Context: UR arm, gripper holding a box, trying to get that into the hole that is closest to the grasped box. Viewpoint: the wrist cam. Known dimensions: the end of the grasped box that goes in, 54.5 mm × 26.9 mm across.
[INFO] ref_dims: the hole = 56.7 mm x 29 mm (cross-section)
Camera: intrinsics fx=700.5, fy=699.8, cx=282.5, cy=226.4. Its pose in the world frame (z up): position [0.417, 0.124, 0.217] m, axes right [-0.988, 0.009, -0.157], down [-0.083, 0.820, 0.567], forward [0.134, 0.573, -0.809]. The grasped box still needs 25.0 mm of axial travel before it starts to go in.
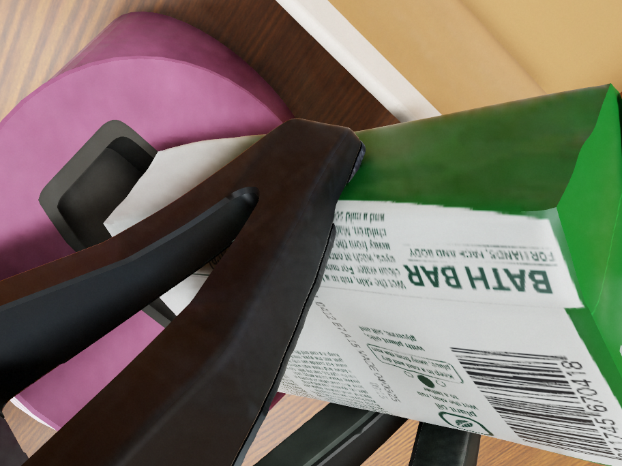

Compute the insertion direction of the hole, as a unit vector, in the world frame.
[0.62, 0.58, -0.53]
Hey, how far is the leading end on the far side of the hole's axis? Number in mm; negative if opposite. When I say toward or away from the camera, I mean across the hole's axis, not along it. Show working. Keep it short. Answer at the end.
Leading end at (209, 274), hole at (174, 249)
Gap along the axis ≈ 25.0 mm
Pushed straight in, it lands at (164, 281)
Its miss has a component of 15.5 px toward the camera
Scale that way ≈ 3.85 px/mm
Offset = 15.5 / 3.85 = 4.0 mm
Answer: -4.0
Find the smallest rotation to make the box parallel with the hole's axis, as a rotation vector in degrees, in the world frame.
[3, 8, 12]
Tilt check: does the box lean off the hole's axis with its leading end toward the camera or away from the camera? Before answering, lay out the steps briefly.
Leading end at (209, 274)
50 mm back along its center line: (409, 287)
If it were straight, that would be at (355, 254)
The difference has a component of 54.3 px away from the camera
At about 4.97 px/mm, that's 54.3 / 4.97 = 10.9 mm
Its rear end leans asin(10.9 / 50) = 13° that way, so its leading end points toward the camera
Answer: toward
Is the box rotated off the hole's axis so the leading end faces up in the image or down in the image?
up
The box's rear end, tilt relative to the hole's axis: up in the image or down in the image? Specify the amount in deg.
down, 8°
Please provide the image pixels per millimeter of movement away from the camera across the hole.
3.8
